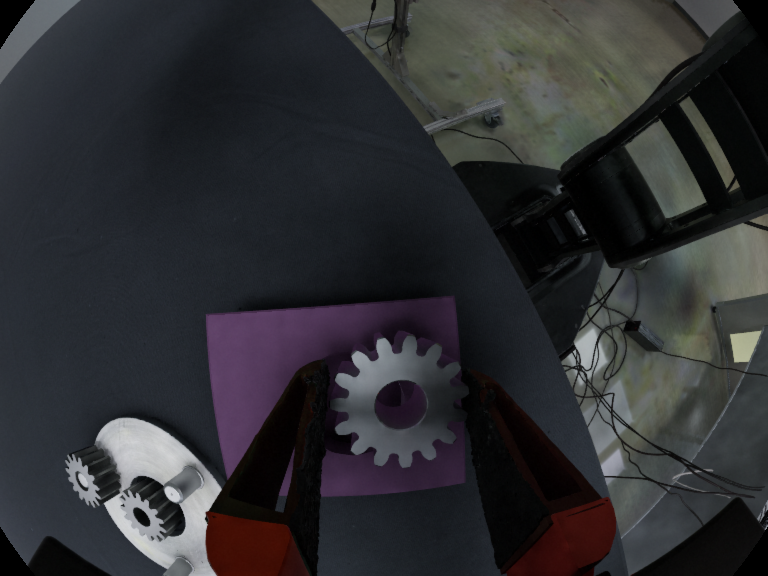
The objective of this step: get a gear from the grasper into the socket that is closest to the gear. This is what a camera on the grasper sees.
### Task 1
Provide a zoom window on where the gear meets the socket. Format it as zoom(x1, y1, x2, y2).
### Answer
zoom(210, 230, 510, 530)
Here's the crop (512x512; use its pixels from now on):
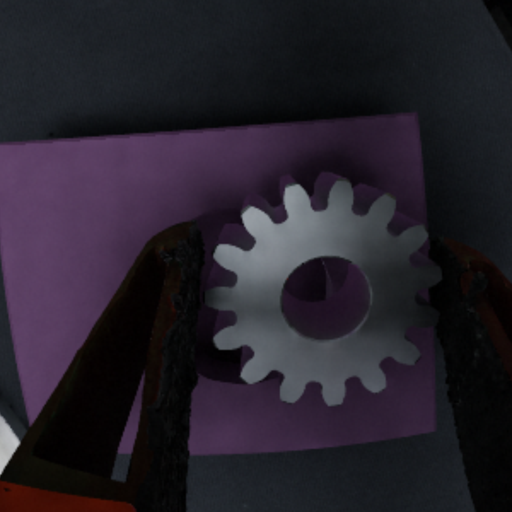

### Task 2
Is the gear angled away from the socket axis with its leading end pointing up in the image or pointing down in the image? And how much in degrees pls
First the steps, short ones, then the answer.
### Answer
Leading end at (313, 268)
20 mm back along its center line: (323, 292)
If it were straight, that would be at (320, 288)
The difference has a component of 4.0 px down in the image
At about 5.32 px/mm, that's 4.0 / 5.32 = 0.8 mm
Its rear end leans asin(0.8 / 20) = 2° that way, so its leading end points up in the image
=> up, 2°

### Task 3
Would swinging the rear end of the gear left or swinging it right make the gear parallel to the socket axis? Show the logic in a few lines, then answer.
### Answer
Leading end at (313, 268)
20 mm back along its center line: (323, 292)
If it were straight, that would be at (320, 288)
The difference has a component of 3.0 px right
At about 5.57 px/mm, that's 3.0 / 5.57 = 0.5 mm
Its rear end leans asin(0.5 / 20) = 1° that way, so its leading end points left
=> left

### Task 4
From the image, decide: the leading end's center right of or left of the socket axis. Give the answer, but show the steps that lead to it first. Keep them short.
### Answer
Leading end at (313, 268), socket at (238, 299)
Gap along the axis ≈ 16.4 mm
Pushed straight in, it lands at (308, 255)
Its miss has a component of 70.4 px right
Scale that way ≈ 4.06 px/mm
Offset = 70.4 / 4.06 = 17.3 mm
=> right

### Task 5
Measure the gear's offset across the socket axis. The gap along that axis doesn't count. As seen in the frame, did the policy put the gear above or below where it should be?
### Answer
Above

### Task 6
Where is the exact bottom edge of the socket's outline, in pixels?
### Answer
(240, 384)

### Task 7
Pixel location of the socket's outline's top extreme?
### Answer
(237, 206)

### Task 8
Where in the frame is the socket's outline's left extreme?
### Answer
(146, 295)

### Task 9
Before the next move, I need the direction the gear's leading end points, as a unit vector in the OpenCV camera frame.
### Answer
[-0.07, 0.09, 0.99]

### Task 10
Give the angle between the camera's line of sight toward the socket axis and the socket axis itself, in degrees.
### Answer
15°
